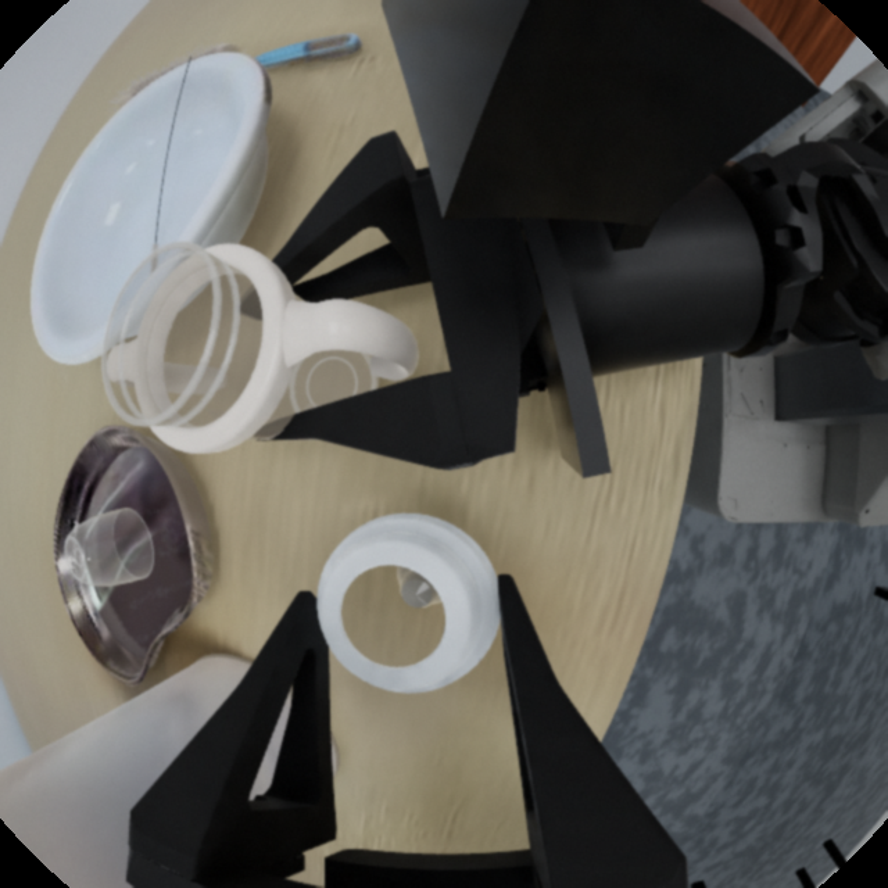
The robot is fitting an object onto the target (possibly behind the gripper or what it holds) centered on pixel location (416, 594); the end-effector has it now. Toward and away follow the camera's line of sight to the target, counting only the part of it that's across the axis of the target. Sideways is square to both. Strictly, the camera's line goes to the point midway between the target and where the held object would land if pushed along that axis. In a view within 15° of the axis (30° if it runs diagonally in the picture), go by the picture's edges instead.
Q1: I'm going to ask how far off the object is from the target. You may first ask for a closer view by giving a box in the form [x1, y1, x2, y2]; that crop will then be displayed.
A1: [240, 470, 540, 770]
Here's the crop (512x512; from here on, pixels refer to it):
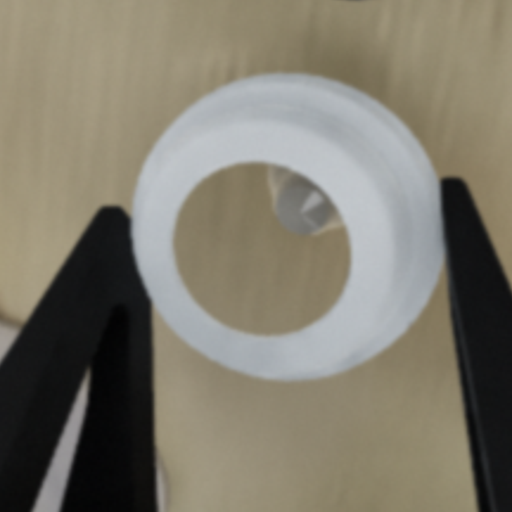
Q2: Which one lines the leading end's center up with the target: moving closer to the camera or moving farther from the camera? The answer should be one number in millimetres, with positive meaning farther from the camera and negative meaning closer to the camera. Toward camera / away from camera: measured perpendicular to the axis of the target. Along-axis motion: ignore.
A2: 0.2
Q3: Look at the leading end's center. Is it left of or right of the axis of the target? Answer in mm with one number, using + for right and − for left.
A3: -0.4
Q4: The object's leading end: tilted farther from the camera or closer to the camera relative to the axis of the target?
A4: farther
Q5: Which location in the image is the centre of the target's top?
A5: (300, 212)
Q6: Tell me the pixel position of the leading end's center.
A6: (289, 226)
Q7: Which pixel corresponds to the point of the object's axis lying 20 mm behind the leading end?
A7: (263, 248)
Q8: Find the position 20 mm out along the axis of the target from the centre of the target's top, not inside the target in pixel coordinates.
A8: (271, 259)
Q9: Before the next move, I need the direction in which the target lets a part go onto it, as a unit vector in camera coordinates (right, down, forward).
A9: [0.15, -0.01, 0.99]
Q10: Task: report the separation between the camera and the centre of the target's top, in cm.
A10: 12.3 cm
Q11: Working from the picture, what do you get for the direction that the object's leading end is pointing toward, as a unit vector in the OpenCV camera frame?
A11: [0.10, 0.23, 0.97]
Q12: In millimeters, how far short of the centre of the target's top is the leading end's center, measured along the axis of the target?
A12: 7.5 mm
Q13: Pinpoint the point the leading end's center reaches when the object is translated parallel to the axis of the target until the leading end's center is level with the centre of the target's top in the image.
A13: (299, 210)
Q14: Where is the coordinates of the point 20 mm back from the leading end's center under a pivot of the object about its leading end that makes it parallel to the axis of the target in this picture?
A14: (256, 279)
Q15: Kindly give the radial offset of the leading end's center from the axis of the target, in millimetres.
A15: 0.4 mm
